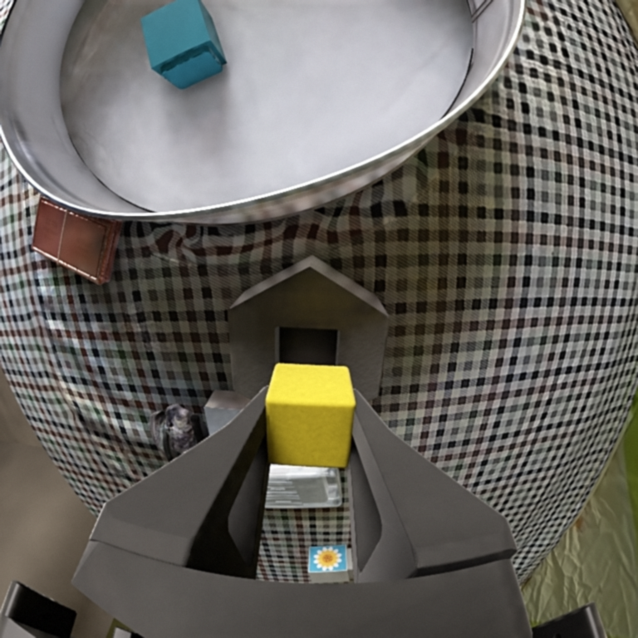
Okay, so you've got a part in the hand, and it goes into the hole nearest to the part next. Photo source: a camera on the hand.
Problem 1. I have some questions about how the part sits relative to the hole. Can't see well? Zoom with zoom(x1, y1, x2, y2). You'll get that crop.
zoom(230, 300, 410, 480)
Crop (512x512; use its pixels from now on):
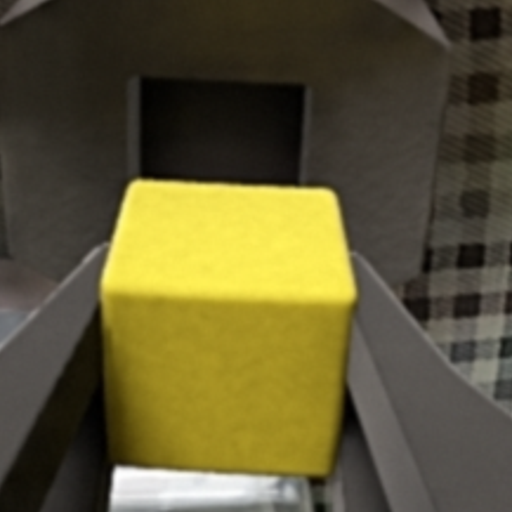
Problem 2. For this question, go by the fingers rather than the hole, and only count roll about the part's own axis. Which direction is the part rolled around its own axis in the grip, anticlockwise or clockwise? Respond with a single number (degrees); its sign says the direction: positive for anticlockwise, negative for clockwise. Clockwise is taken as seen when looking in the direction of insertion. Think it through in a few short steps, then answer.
Across its leading end, its midline runs from (129, 265) to (328, 275)
Square in the fingers, that would run from (129, 266) to (328, 274)
So it's rolled about 1° clockwise
Final answer: -1
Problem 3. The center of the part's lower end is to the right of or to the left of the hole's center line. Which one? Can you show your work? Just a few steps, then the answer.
Leading end at (229, 271), hole at (217, 163)
Gap along the axis ≈ 32.7 mm
Pushed straight in, it lands at (235, 165)
Its miss has a component of 18.6 px to the right
Scale that way ≈ 5.9 px/mm
Offset = 18.6 / 5.9 = 3.2 mm
Final answer: right
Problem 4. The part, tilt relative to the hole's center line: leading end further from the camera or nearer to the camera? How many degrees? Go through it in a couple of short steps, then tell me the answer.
If it were straight, the part would be seen about 34° from end-on
It's seen about 30° from end-on
Its rear end leans 34 - 30 = 4° nearer to the camera, so its leading end points further from the camera
Final answer: 4° further
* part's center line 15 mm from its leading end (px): (225, 332)
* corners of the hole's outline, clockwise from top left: (126, 75), (313, 84), (300, 243), (129, 234)
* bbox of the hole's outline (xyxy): [126, 75, 313, 243]
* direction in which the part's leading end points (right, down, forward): [0.01, -0.28, 0.96]
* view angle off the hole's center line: 27°
